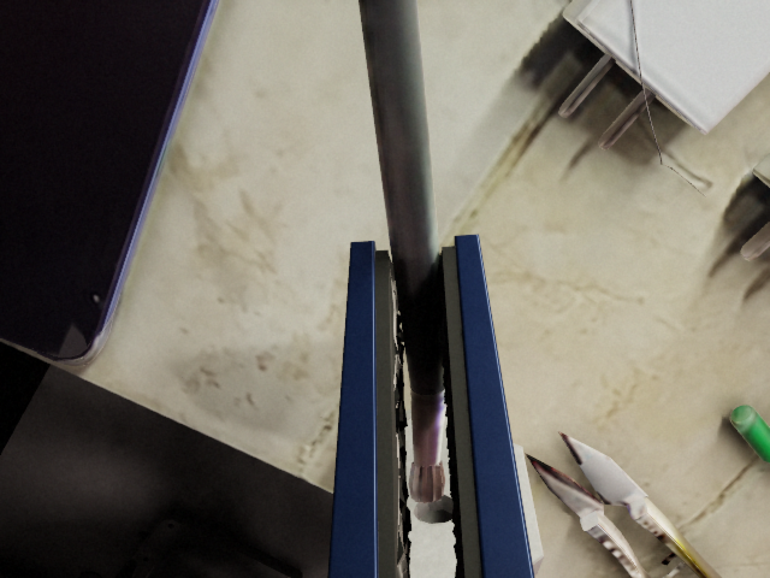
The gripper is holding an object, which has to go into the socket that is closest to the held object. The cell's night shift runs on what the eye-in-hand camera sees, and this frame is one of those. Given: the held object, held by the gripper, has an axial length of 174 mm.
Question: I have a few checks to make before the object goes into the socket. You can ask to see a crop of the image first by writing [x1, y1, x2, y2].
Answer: [350, 428, 500, 578]
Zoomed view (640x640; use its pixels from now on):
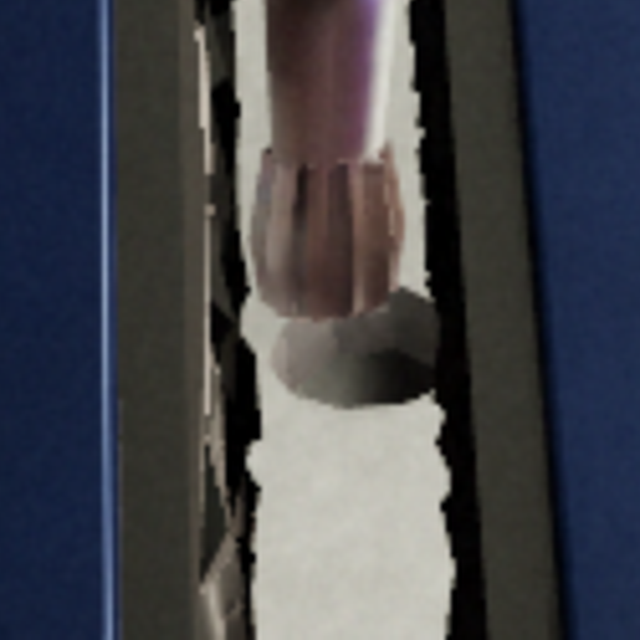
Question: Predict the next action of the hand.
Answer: Swing the object's back end 10 degrees closer to the camera, pivoting on its leading end. Shift the object 2.0 mm right and 1.8 mm farther from the camera. Then guide it straight in.
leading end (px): [329, 309]
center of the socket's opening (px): [368, 344]
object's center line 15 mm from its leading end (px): [319, 163]
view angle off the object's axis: 28 degrees
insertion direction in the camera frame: [0.09, 0.56, 0.82]
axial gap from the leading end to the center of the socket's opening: 12.8 mm
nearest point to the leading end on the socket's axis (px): [362, 272]
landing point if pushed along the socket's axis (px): [337, 379]
